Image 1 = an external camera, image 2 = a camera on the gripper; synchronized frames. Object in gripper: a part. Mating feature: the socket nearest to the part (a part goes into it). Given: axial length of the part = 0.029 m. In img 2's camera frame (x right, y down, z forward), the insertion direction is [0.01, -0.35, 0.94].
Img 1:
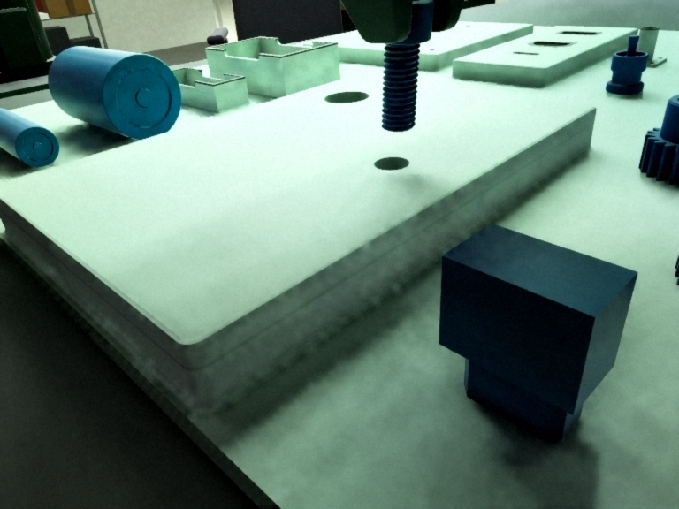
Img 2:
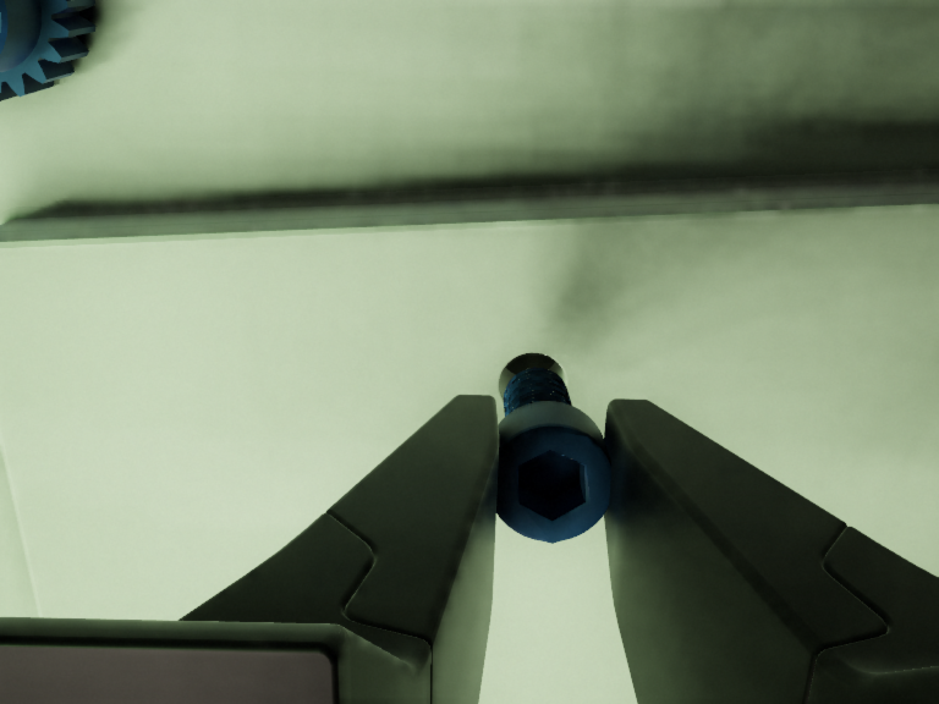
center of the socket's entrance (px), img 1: (391, 163)
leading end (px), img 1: (398, 126)
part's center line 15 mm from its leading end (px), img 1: (401, 63)
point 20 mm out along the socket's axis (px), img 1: (389, 84)
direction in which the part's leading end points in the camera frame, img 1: [0.02, 0.83, 0.56]
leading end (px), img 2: (535, 397)
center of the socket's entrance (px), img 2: (532, 384)
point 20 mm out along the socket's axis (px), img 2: (540, 449)
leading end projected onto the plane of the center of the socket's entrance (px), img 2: (532, 368)
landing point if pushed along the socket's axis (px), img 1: (399, 165)

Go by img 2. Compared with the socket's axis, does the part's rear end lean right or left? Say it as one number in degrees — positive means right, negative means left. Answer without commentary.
1

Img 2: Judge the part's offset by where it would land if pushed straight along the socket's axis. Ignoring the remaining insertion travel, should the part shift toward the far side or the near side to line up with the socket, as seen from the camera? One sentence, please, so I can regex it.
It should shift toward the far side.

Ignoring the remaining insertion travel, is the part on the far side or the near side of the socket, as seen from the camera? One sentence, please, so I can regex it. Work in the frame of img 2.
It is on the near side.

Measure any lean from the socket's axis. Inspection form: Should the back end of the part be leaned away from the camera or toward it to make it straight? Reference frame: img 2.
The back end should be leaned 5° away from the camera.

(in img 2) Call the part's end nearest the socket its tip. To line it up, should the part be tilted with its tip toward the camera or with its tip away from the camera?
Tilt it 5° with its tip toward the camera.

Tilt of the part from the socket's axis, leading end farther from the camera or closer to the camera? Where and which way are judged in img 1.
farther
